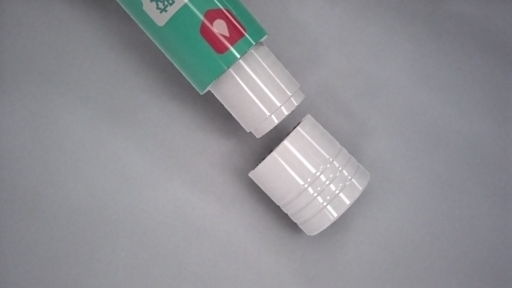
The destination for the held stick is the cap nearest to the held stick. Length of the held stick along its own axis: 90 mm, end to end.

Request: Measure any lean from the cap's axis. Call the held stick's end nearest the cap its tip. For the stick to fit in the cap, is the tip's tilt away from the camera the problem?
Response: Yes
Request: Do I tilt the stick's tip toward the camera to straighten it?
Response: Yes.
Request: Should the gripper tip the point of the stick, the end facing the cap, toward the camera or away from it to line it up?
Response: Toward the camera
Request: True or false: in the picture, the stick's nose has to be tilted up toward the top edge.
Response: True
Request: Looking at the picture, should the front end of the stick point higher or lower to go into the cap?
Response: higher
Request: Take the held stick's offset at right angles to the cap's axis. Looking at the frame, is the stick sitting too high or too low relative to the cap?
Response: Too high
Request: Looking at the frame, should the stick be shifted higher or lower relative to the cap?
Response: Lower
